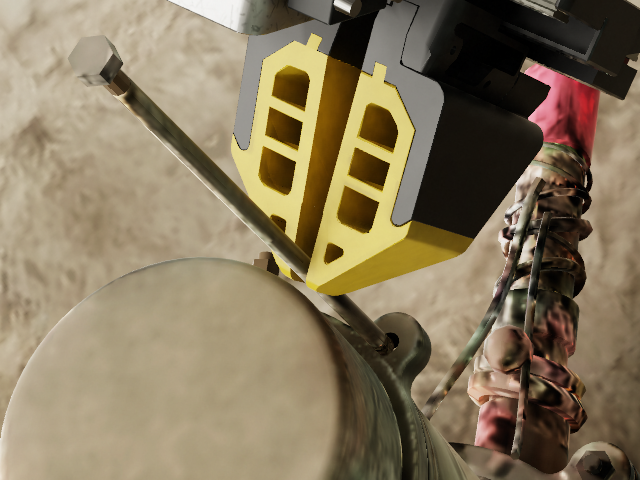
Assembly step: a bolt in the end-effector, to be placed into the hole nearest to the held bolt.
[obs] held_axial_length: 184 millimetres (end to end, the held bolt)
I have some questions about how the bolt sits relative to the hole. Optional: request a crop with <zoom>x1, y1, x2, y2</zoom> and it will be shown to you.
<zoom>330, 280, 440, 390</zoom>
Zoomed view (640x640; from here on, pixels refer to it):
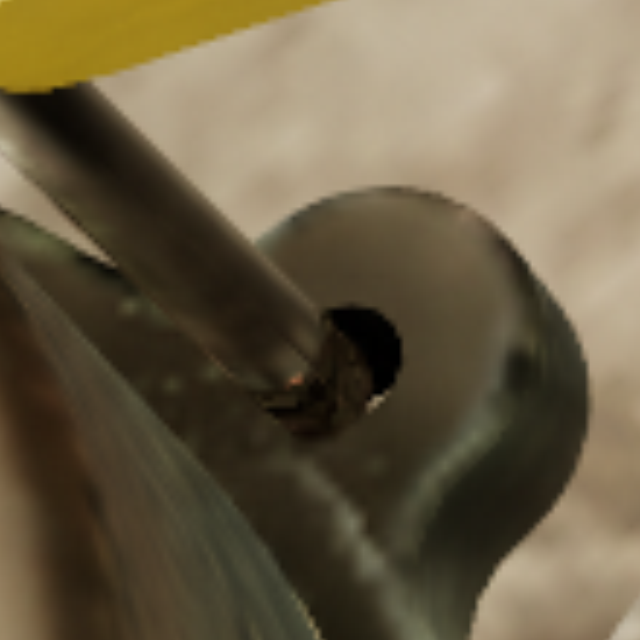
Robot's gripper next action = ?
Swing the bolt's back end 2.1° up in the image, pivoting on its bottom. Shift the bolt 0.003 m up in the image. Then slide it straight in.
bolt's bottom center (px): (324, 392)
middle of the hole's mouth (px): (345, 362)
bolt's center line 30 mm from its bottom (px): (104, 174)
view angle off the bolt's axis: 28.5°
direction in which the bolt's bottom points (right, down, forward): [0.36, 0.38, 0.85]
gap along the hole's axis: 0.003 m
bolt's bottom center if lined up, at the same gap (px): (324, 337)
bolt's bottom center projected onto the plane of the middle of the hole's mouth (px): (345, 417)
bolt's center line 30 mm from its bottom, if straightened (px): (121, 150)
